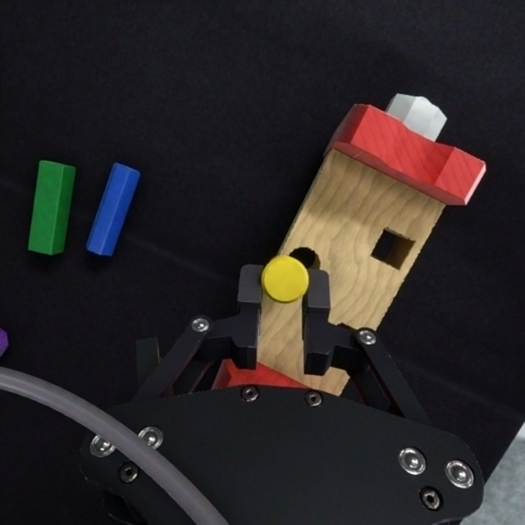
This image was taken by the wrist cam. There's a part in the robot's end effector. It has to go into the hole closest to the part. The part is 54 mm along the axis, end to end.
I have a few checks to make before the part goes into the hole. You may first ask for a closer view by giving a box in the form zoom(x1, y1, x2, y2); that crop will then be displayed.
zoom(230, 220, 350, 340)
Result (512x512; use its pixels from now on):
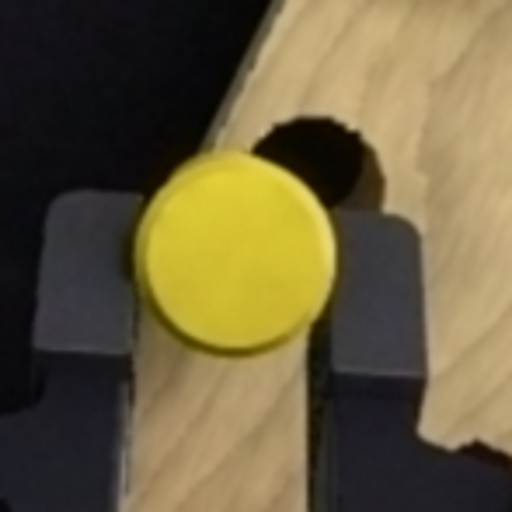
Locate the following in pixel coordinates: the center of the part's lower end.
(225,223)
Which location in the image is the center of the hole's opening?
(310,190)
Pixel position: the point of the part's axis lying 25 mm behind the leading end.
(228,237)
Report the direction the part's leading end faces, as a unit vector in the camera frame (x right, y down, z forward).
[0.03, -0.03, 1.00]
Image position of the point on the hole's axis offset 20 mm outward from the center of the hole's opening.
(318,220)
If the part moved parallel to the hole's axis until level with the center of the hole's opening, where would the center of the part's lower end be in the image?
(225,211)
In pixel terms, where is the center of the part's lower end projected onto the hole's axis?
(313,201)
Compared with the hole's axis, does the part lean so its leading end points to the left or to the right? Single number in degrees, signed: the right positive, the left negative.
-1
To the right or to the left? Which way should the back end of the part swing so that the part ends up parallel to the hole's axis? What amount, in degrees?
Left, 1°
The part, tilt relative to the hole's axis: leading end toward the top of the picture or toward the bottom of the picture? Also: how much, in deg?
Down, 7°
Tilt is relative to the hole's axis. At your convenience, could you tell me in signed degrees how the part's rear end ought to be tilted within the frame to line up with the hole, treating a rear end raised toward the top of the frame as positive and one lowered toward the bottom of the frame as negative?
-7°
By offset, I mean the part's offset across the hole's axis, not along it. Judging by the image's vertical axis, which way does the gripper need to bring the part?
Up
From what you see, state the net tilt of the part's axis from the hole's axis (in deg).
7°
